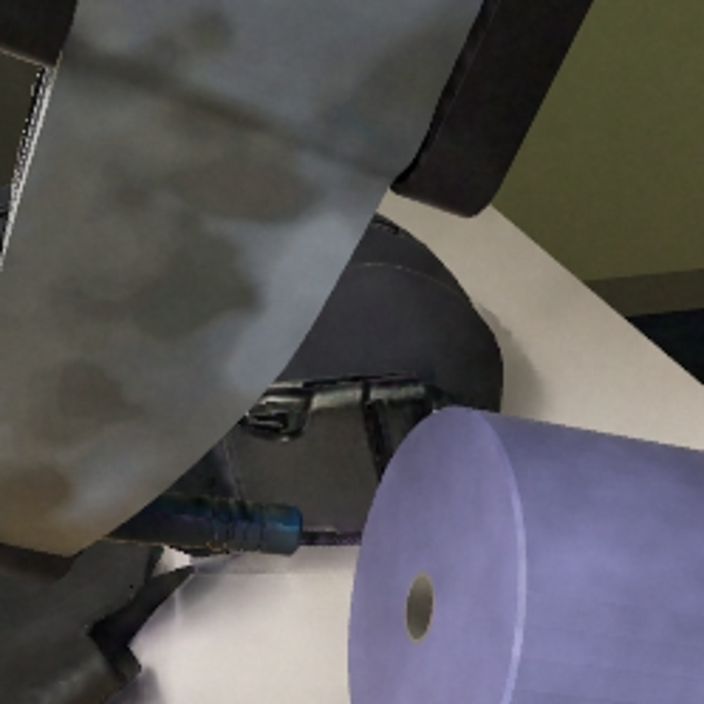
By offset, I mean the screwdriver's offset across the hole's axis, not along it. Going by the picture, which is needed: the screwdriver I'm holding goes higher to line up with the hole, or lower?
lower

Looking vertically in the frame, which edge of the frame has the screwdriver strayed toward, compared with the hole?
The top edge

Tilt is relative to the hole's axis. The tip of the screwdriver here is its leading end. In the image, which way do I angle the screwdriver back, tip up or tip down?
Tip down

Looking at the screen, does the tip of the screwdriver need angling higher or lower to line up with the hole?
Lower

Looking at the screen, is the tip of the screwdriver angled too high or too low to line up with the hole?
Too high

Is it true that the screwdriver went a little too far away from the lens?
Yes
